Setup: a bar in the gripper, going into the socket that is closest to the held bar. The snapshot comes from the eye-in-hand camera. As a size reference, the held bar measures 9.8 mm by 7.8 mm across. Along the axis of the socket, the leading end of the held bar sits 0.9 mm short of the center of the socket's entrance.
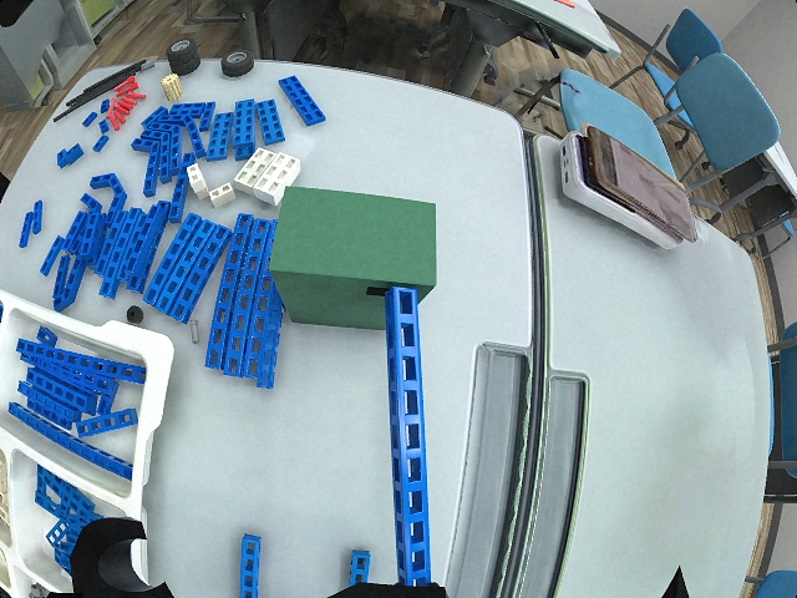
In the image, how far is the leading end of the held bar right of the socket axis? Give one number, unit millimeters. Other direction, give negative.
7.0
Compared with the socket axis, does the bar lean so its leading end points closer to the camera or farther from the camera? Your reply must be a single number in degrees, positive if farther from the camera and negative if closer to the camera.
0
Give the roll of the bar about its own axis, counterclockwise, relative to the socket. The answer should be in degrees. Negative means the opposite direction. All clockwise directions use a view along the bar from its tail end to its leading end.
-14
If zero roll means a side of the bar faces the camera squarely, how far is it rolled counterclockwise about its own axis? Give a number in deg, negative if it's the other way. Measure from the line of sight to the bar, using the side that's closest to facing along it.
-27
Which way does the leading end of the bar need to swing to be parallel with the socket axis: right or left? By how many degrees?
5 degrees right
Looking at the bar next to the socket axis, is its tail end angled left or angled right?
Right
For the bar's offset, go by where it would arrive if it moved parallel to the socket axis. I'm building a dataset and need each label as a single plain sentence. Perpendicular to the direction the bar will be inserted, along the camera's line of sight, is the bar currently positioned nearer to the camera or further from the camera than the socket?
It is positioned nearer to the camera.
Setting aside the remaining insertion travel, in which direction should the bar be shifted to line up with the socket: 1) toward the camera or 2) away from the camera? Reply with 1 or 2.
2
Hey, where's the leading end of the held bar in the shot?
x=400, y=290
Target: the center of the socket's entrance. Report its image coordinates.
x=381, y=292
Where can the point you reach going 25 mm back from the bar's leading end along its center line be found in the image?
x=403, y=358
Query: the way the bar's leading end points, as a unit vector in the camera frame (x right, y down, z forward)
[-0.05, -0.95, 0.30]
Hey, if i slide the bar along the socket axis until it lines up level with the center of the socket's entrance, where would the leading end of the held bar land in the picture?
x=400, y=288
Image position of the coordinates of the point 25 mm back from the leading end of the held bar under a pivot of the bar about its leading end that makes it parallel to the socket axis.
x=398, y=358
